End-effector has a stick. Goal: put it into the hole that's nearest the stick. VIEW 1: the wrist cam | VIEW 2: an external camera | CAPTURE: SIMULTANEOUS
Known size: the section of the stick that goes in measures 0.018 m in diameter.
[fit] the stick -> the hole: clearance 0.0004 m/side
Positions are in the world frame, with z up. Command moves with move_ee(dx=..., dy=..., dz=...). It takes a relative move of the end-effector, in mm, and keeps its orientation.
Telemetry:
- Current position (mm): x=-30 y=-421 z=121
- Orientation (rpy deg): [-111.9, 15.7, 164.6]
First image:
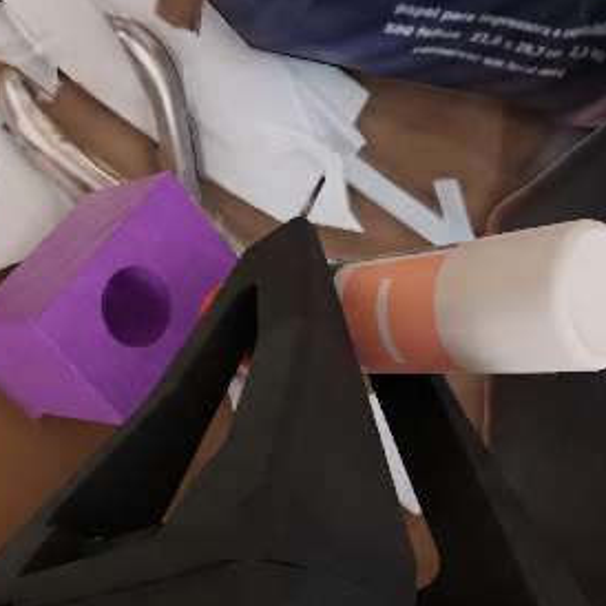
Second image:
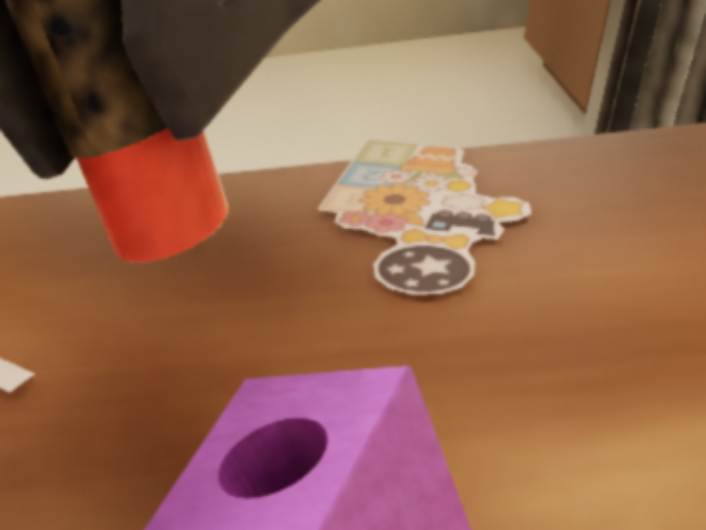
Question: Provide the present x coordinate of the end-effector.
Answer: -30
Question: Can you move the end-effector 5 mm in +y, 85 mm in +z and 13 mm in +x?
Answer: move_ee(dx=13, dy=5, dz=85)
